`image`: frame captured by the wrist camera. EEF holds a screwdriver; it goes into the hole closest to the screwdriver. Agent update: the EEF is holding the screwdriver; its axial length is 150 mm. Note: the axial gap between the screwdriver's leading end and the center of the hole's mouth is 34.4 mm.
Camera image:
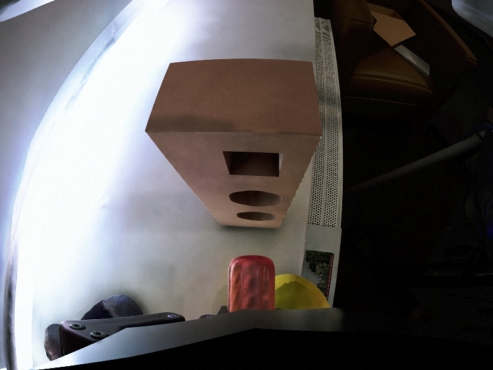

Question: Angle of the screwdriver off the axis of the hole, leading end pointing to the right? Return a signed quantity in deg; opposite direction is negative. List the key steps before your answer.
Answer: Leading end at [252, 255]
30 mm back along its center line: [251, 302]
If it were straight, that would be at [248, 302]
The difference has a component of 2.9 px to the right
At about 1.64 px/mm, that's 2.9 / 1.64 = 1.8 mm
Its rear end leans asin(1.8 / 30) = 3° that way, so its leading end points to the left
Answer: -3
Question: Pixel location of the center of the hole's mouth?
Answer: [255, 199]
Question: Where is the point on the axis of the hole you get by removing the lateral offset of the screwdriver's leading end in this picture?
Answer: [251, 254]
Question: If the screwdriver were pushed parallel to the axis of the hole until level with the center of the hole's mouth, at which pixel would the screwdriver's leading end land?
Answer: [255, 202]
